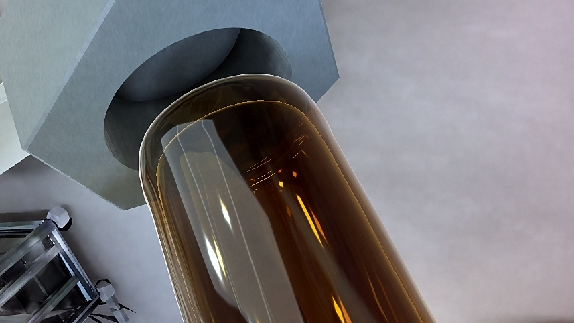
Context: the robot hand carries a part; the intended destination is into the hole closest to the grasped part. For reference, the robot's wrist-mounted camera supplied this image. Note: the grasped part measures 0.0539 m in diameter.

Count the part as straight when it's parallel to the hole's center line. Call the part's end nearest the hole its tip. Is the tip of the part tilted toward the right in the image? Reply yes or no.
yes
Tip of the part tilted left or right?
Right
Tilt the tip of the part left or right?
Left
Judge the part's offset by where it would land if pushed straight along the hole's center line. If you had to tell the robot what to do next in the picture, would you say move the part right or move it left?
I'd say move it left.
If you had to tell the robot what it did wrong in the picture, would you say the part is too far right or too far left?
I'd say it's too far right.
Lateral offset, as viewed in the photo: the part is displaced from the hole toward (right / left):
Right
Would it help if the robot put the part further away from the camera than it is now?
No
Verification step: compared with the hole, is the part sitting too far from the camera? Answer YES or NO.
YES
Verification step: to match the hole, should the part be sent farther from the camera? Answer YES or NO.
NO
